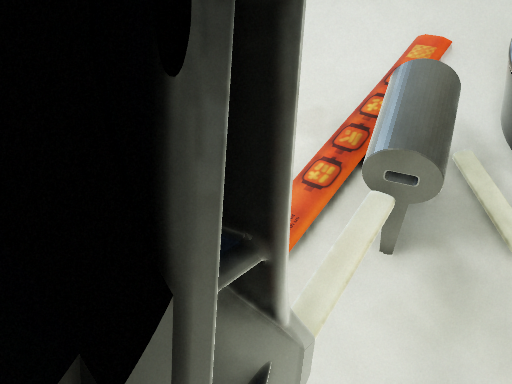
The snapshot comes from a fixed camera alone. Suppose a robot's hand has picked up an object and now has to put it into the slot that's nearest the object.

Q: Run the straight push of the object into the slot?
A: Not yet. Tilt the object's tail end 11.1 degrees right and 10.7 degrees to the far side, pivoting on its leading end. Shift the object 4 mm right and 2 mm to the near side. Then push it straight in.
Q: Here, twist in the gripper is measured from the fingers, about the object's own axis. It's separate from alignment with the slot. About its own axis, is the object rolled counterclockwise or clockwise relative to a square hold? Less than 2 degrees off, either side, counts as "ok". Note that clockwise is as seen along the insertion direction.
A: Clockwise
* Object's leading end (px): [383, 195]
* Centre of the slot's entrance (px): [401, 178]
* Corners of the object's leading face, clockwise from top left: [372, 187], [397, 196], [395, 204], [370, 195]
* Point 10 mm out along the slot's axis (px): [395, 200]
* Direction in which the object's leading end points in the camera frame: [0.53, -0.56, 0.64]
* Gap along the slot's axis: 8 mm
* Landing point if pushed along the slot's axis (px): [388, 178]
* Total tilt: 15.3 degrees
